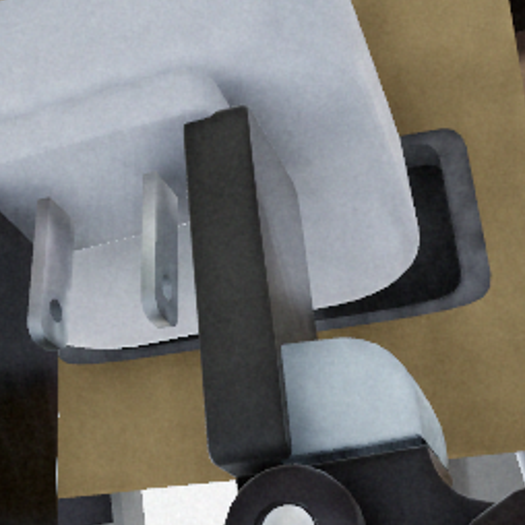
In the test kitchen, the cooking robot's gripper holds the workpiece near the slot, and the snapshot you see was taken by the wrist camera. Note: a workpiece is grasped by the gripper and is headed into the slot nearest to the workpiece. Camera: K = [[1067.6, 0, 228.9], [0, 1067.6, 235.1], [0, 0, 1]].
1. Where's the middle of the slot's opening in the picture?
[253, 251]
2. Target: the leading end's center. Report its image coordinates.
[234, 268]
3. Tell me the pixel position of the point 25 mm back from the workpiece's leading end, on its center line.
[176, 193]
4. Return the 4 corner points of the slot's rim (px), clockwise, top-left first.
[63, 204], [439, 139], [464, 303], [77, 356]
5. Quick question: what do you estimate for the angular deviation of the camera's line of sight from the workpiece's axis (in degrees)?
31°
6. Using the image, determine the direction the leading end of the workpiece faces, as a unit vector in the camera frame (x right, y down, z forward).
[0.32, 0.43, 0.84]
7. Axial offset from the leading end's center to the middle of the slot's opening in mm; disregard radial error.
Hard to tell when looking along the axis: about 1 to 20 mm. A look from the side would settle it.
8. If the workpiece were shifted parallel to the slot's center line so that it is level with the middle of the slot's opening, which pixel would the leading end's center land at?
[249, 274]
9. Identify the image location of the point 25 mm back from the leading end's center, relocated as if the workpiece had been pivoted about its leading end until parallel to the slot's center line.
[187, 251]
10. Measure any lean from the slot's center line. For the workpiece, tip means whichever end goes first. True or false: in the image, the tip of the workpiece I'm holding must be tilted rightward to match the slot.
False
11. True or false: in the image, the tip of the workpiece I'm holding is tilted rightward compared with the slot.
True
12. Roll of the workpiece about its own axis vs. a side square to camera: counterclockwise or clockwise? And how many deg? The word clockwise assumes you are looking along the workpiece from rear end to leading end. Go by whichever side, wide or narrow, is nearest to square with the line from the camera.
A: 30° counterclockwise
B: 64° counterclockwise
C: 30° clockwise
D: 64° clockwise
C
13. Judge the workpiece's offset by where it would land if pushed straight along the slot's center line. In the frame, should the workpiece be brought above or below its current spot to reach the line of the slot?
Above
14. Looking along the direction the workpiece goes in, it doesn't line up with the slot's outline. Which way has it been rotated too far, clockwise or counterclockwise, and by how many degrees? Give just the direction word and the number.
counterclockwise 2
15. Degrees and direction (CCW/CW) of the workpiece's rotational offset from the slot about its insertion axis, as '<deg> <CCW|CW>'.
2 CCW
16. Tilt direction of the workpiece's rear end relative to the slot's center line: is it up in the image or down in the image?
Up
